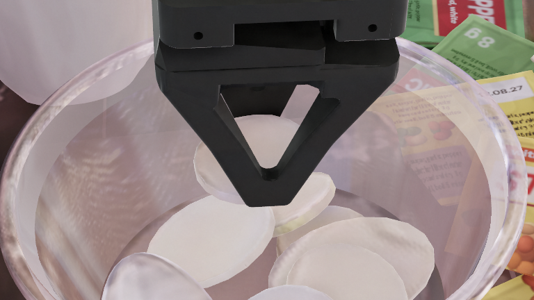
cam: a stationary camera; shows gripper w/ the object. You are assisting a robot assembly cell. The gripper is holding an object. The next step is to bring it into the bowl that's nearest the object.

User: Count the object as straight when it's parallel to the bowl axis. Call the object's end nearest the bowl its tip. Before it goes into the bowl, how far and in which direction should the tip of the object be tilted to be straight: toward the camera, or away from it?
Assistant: 3.2° toward the camera

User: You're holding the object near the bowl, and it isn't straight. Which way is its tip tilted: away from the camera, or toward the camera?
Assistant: away
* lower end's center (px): (255, 163)
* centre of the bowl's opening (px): (259, 167)
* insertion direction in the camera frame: [0.06, 0.75, 0.66]
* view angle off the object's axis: 45.1°
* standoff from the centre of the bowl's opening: 2.4 mm
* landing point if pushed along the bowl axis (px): (255, 169)
